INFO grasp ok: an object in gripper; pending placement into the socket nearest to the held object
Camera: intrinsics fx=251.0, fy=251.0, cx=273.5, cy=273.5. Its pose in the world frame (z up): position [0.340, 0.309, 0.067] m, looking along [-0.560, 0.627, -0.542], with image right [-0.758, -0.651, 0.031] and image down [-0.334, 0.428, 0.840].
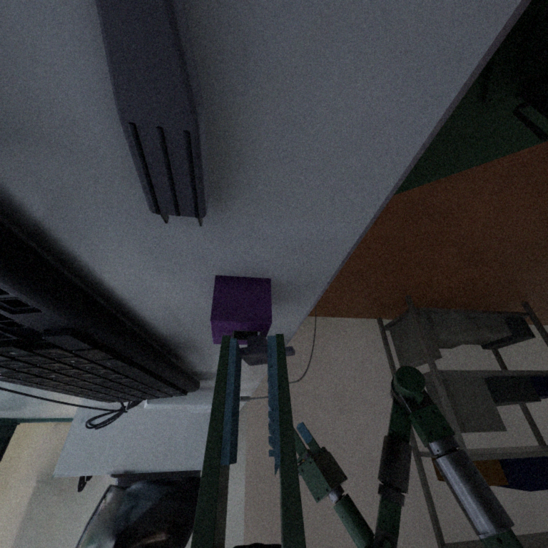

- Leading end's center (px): (258, 339)
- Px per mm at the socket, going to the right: 1.8
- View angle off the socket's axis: 71 deg
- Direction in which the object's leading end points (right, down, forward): [-0.03, -0.78, 0.63]
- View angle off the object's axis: 65 deg
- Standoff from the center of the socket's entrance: 1.8 mm
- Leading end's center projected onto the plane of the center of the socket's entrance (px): (258, 335)
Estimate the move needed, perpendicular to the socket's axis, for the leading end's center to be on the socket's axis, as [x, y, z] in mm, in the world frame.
[5.1, 3.7, 0.0]
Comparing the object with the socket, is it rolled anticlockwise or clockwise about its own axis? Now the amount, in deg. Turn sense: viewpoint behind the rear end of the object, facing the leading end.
Can't tell exactly from this view: somewhere between 2 deg anticlockwise and 31 deg anticlockwise. A closer look or another angle would help.
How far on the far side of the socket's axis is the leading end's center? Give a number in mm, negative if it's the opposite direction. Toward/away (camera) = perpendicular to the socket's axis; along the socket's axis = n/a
0.1
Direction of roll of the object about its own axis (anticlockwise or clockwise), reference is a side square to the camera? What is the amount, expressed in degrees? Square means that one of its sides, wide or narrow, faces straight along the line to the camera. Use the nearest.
Can't tell exactly from this view: somewhere between 5 deg clockwise and 24 deg anticlockwise. A closer look or another angle would help.
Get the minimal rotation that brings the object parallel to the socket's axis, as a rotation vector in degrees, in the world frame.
[-5, -4, 0]
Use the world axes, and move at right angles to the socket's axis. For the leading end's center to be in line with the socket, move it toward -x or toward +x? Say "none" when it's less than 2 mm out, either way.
+x
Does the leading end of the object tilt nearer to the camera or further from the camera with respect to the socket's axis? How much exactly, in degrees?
Further, 6 deg
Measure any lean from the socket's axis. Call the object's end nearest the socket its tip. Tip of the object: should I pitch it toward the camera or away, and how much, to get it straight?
Toward, 6°
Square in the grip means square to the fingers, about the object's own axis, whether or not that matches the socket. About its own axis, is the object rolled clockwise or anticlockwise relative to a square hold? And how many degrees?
Hard to tell from this view: probably between 7 deg clockwise and 22 deg anticlockwise. A closer look or another angle would help.
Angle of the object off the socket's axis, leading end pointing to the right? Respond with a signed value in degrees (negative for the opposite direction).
1
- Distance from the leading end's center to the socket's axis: 6.3 mm
